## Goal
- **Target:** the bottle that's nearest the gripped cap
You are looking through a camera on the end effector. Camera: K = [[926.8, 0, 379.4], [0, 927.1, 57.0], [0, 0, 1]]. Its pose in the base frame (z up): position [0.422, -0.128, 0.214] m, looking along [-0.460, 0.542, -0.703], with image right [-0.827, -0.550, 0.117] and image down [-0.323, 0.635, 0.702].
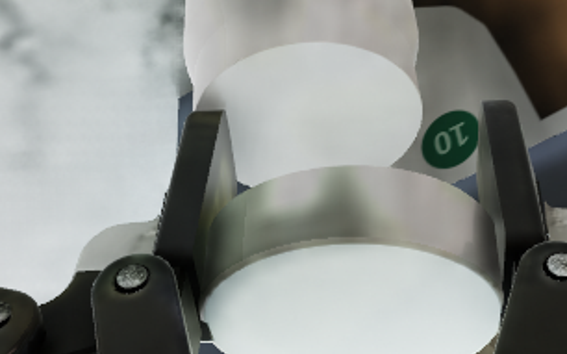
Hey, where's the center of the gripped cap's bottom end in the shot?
(352, 250)

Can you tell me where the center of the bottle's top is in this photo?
(309, 124)

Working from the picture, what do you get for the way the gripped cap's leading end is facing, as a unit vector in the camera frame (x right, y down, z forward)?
[-0.02, -0.73, 0.68]

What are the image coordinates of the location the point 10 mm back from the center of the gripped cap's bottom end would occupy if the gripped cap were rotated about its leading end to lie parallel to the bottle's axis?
(358, 302)

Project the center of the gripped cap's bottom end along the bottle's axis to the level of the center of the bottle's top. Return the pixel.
(338, 128)

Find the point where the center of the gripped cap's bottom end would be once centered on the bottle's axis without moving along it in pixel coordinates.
(320, 247)

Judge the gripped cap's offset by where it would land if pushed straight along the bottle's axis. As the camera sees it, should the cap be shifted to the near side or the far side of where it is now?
the near side

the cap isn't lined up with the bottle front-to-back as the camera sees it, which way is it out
back, away from the camera

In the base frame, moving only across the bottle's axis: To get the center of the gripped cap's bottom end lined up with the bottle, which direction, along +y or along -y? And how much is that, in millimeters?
+y, 1.5 mm

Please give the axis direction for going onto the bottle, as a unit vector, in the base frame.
[0.00, 0.00, -1.00]

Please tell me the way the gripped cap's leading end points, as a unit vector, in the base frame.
[-0.06, -0.08, -0.99]

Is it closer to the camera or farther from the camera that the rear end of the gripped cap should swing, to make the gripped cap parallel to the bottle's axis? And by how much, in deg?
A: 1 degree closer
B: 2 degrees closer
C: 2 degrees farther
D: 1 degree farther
B

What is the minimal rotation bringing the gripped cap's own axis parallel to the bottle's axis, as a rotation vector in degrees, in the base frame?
[5, -3, 0]

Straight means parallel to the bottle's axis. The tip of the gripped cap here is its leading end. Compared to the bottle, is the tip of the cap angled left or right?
Right.
